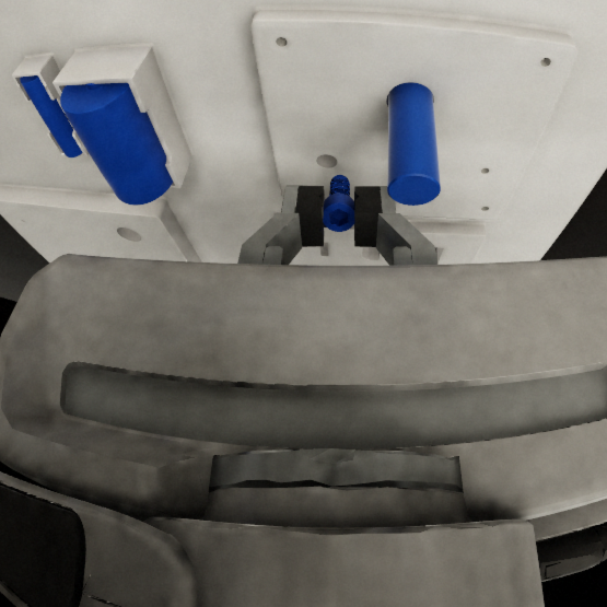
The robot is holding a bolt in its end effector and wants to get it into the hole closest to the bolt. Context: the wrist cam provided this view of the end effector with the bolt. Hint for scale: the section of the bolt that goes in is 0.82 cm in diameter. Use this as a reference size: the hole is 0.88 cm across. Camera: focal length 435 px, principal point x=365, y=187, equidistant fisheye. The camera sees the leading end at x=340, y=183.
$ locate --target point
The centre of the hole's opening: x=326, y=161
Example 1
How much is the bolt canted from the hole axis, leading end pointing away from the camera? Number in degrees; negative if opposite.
26
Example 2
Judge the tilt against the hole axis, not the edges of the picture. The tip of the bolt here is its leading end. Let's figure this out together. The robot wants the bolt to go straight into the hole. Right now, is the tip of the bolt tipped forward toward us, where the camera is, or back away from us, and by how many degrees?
Back away from us, 26 degrees.
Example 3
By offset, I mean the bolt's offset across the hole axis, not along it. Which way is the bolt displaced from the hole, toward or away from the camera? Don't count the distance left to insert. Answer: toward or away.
away
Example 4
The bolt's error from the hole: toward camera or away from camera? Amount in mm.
Away from camera, 4 mm.
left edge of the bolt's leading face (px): x=330, y=182
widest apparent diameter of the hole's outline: 21 px
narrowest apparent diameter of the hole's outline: 13 px
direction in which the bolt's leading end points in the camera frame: [-0.04, -0.47, 0.88]
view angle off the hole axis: 50 degrees
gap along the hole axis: 8 mm
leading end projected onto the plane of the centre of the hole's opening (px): x=341, y=169
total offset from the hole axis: 8 mm
